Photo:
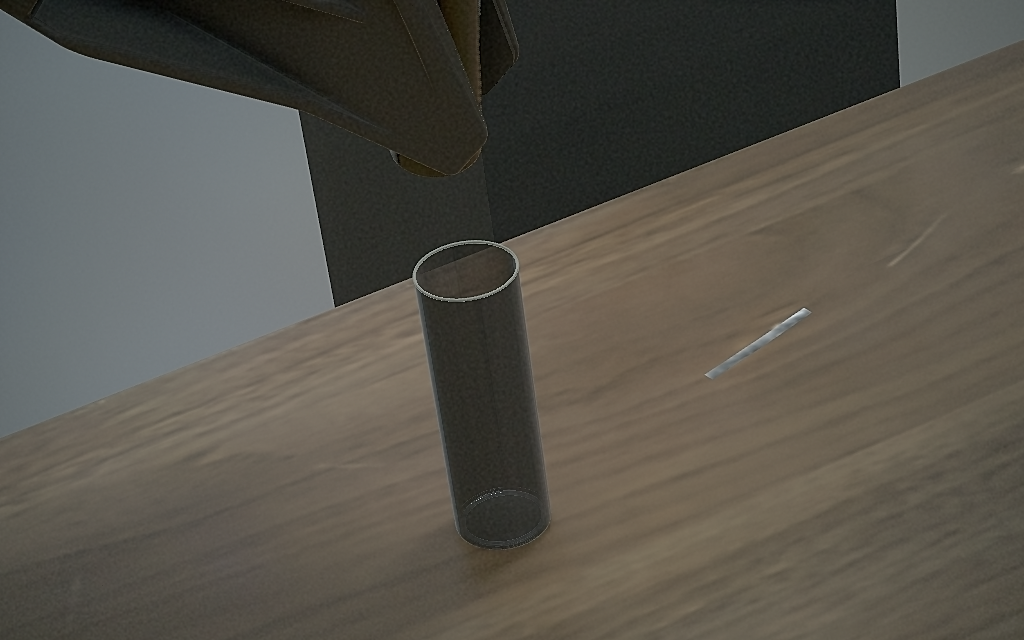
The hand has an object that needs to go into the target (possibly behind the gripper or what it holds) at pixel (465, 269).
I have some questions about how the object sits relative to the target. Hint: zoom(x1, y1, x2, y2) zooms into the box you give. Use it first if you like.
zoom(290, 80, 560, 350)
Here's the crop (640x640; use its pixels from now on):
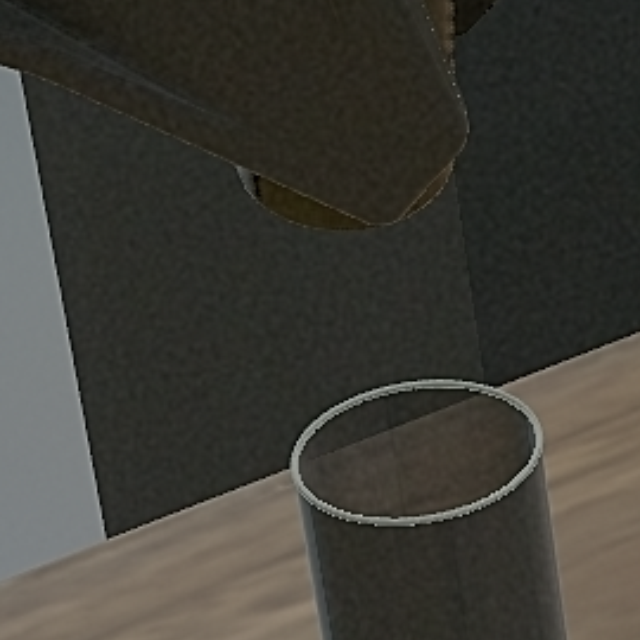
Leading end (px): [345, 159]
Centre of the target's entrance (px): [416, 449]
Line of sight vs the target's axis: 57°
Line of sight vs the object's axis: 47°
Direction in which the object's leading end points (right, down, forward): [0.00, 0.68, 0.73]
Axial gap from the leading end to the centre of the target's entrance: 25.8 mm
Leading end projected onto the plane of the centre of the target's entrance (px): [390, 454]

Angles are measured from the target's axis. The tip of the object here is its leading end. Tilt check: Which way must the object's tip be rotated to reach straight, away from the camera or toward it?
The tip must be rotated 13° toward the camera.

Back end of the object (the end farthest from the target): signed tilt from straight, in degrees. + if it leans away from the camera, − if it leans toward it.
-13°

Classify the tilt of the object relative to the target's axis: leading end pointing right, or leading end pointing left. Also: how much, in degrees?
Left, 5°

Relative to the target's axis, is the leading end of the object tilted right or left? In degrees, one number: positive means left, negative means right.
5
